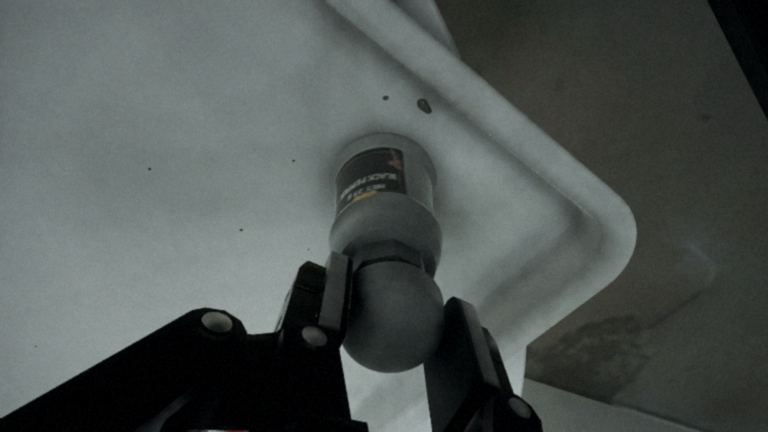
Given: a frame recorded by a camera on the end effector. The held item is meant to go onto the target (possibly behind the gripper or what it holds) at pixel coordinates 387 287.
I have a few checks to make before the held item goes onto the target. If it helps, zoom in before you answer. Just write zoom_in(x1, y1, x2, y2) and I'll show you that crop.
zoom_in(320, 220, 510, 410)
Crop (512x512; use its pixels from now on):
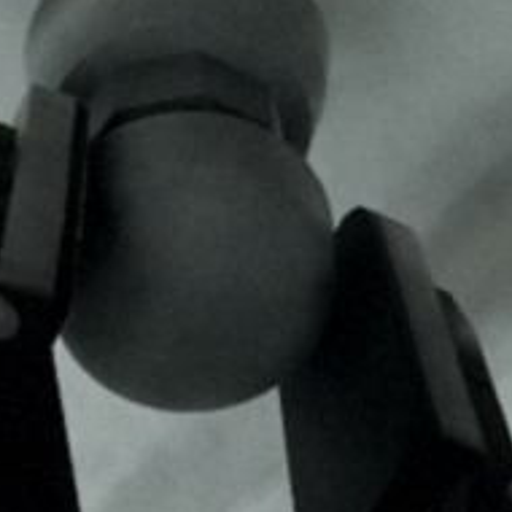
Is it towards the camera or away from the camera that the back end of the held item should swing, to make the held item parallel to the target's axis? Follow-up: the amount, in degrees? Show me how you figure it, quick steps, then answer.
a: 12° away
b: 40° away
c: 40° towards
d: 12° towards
If it were straight, the held item would be seen about 43° from end-on
It's seen about 31° from end-on
Its back end leans 43 - 31 = 12° towards the camera, so its leading end points away from the camera
Final answer: a
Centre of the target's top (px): (182, 182)
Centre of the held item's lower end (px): (187, 243)
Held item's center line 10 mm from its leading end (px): (192, 296)
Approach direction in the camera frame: [-0.02, -0.54, 0.84]
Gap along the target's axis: 9.5 mm
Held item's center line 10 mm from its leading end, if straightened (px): (191, 312)
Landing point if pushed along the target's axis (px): (185, 184)
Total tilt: 12°
